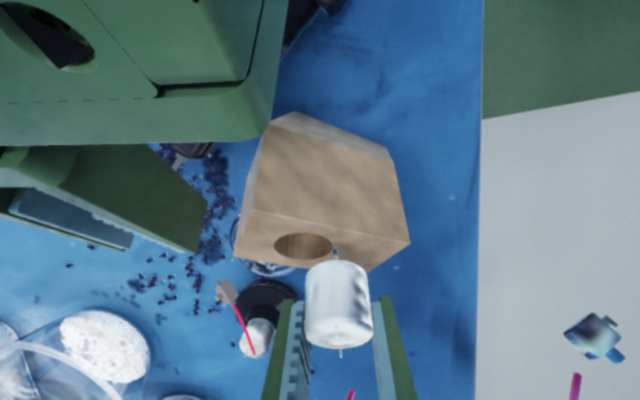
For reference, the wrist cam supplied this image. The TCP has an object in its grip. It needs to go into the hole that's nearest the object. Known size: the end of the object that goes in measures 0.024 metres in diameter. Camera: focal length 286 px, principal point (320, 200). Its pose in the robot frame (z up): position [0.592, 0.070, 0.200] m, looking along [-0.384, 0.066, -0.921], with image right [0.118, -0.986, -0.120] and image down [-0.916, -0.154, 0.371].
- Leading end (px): (335, 249)
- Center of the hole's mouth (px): (303, 247)
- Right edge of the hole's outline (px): (333, 247)
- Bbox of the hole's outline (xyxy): [273, 232, 333, 259]
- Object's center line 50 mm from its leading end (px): (340, 384)
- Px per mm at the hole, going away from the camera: 1.0
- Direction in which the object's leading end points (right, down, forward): [0.01, -0.69, 0.73]
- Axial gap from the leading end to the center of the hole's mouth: 3.8 mm
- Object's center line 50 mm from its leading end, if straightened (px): (340, 389)
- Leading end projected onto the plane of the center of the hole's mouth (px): (334, 241)

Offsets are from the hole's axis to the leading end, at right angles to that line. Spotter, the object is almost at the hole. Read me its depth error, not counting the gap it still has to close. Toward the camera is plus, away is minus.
+5.3 mm

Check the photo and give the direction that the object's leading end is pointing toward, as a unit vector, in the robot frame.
[0.35, 0.15, -0.93]

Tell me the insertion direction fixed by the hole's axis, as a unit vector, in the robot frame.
[0.52, 0.17, -0.84]

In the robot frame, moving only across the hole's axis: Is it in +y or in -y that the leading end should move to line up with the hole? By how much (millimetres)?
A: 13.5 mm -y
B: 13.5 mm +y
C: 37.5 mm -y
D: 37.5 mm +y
B

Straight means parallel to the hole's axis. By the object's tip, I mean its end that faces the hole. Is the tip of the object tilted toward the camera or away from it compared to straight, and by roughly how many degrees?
Away from the camera, 11°

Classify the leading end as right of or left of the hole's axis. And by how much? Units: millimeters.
Right, 13.9 mm

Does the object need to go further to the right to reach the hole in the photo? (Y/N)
N

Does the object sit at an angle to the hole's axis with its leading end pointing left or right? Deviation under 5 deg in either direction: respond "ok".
ok
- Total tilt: 11 deg
